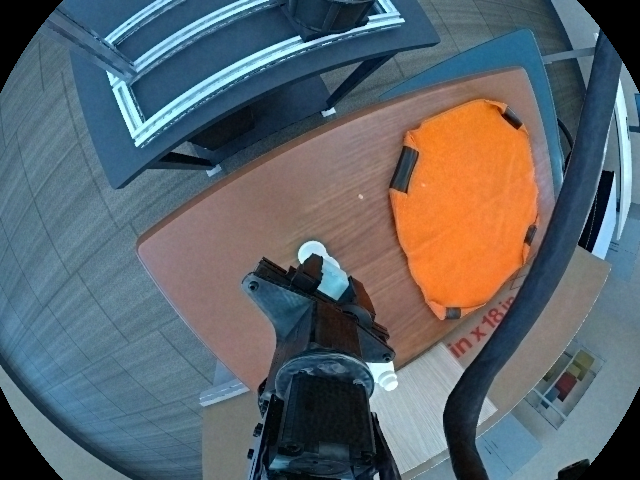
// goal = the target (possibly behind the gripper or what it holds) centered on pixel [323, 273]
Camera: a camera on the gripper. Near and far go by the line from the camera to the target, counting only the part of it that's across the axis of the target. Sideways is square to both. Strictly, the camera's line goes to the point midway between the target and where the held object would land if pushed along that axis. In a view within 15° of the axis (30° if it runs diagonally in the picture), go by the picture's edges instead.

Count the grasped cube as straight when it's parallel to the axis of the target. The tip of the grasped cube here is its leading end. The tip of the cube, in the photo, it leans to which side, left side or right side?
right

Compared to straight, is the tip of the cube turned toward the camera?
No

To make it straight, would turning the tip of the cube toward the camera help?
Yes

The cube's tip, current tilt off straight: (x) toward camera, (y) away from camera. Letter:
y
